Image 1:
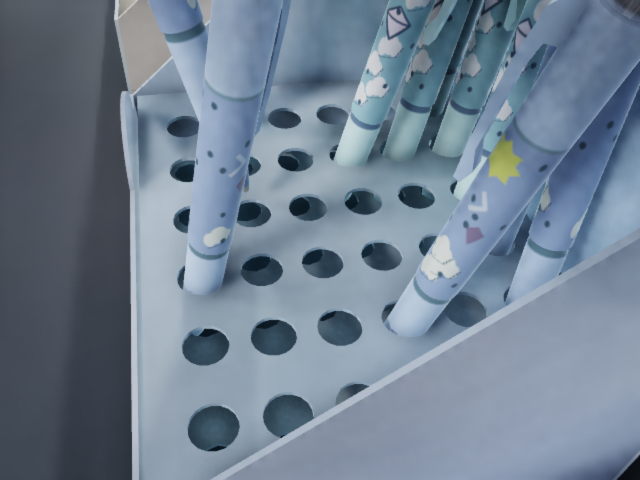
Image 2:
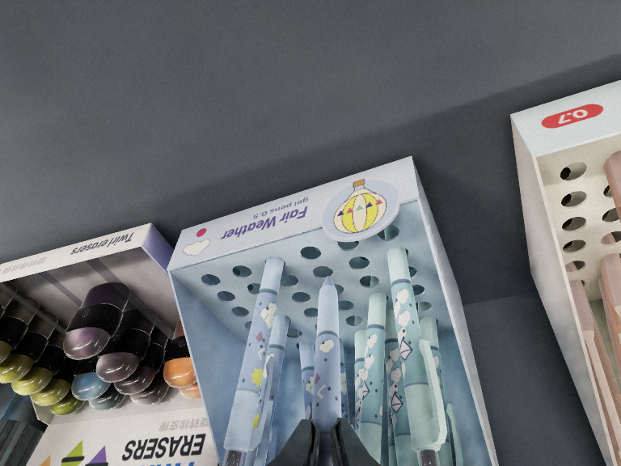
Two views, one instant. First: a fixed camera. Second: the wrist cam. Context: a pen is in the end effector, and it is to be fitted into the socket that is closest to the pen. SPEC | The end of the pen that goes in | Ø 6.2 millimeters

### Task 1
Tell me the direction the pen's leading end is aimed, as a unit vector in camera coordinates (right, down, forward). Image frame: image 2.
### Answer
[0.05, -0.48, 0.88]

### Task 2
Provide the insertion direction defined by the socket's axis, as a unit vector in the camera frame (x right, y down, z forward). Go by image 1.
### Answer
[-0.04, 0.69, 0.72]

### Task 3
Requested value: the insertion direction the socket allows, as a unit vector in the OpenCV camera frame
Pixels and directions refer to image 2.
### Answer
[0.05, -0.69, 0.72]

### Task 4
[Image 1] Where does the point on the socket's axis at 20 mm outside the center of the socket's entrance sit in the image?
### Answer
(249, 160)

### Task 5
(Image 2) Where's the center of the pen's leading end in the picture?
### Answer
(328, 277)

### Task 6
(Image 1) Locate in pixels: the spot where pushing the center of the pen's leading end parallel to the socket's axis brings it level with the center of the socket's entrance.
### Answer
(246, 204)

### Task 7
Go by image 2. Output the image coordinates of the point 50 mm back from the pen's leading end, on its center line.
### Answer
(327, 339)

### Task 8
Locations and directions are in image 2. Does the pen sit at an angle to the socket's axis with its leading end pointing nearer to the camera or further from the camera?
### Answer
further

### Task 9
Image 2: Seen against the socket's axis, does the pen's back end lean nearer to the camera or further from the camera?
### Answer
nearer

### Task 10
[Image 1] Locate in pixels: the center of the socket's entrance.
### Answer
(251, 213)

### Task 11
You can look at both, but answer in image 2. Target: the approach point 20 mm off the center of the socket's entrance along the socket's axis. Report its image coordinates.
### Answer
(322, 300)

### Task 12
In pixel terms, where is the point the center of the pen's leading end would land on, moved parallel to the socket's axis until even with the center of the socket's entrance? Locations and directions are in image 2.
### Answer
(328, 269)

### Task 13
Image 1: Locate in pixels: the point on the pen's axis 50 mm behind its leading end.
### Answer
(185, 32)

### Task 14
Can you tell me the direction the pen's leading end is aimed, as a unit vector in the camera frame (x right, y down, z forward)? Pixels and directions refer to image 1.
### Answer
[0.22, 0.72, 0.66]

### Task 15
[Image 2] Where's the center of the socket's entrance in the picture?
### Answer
(323, 272)

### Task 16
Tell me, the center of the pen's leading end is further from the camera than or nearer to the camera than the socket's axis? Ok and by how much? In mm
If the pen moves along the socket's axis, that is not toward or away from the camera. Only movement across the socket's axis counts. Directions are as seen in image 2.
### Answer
nearer, 2.6 mm

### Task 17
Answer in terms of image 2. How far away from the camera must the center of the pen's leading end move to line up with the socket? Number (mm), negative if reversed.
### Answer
2.6

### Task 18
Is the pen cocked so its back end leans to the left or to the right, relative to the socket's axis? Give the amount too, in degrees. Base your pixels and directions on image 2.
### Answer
0°

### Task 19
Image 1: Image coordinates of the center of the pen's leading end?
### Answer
(245, 190)
